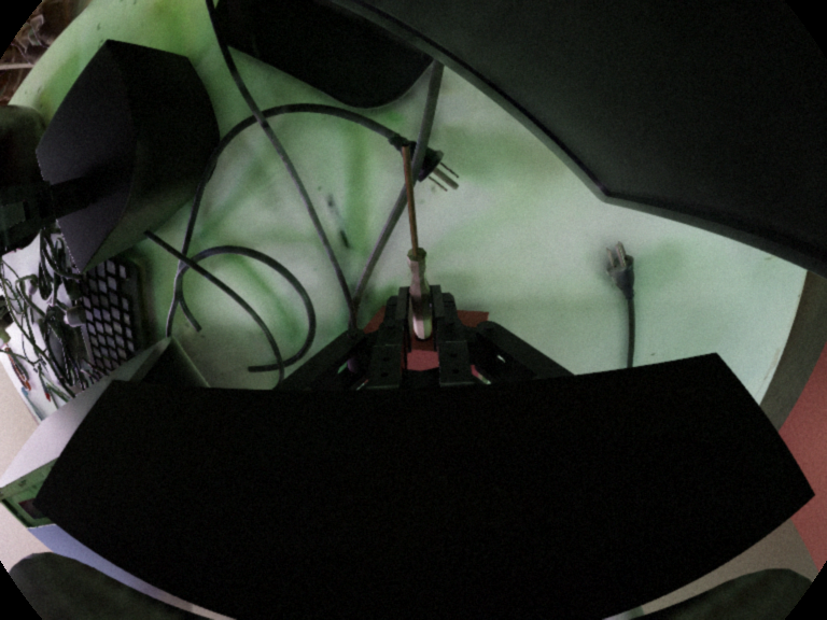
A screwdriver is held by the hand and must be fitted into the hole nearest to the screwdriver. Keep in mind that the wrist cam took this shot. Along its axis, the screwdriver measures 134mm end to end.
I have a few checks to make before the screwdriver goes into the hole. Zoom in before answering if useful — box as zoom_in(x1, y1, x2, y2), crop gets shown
zoom_in(370, 270, 480, 380)
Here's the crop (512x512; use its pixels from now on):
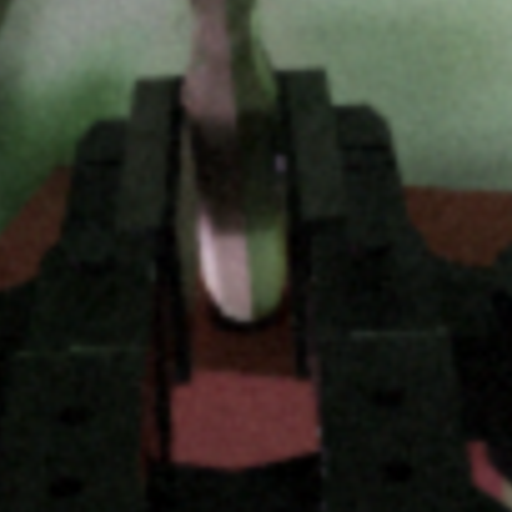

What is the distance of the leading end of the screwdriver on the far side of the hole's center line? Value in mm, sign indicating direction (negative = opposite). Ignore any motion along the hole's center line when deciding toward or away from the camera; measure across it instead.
0.1

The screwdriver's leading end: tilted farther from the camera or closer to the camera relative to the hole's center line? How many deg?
Farther, 28.7°

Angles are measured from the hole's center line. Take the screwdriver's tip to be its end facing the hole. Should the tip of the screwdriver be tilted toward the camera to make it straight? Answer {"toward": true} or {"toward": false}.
{"toward": true}
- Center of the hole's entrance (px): [246, 309]
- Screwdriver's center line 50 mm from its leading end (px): [225, 76]
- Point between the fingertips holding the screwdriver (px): [236, 164]
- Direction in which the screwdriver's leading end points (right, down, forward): [0.08, 0.56, 0.82]
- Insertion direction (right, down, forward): [0.09, 0.89, 0.45]
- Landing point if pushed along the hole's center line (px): [248, 308]
